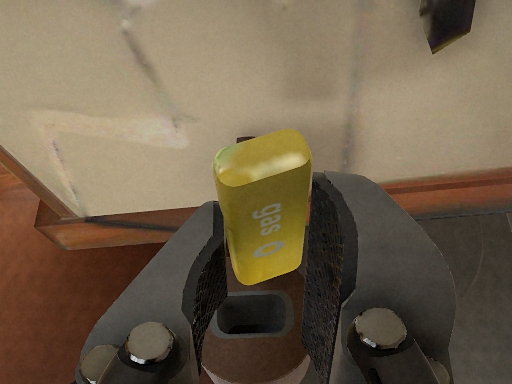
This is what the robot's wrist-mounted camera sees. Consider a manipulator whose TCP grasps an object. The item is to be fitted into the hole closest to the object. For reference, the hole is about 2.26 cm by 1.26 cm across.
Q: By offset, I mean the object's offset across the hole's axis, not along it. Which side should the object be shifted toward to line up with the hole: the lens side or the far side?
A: the lens side
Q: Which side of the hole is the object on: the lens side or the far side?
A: the far side
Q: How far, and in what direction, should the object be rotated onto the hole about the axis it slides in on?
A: 18 degrees clockwise
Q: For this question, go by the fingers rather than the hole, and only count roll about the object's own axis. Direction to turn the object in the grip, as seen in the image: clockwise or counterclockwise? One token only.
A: clockwise
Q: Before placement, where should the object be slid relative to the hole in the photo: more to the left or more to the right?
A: It should be slid more to the left.
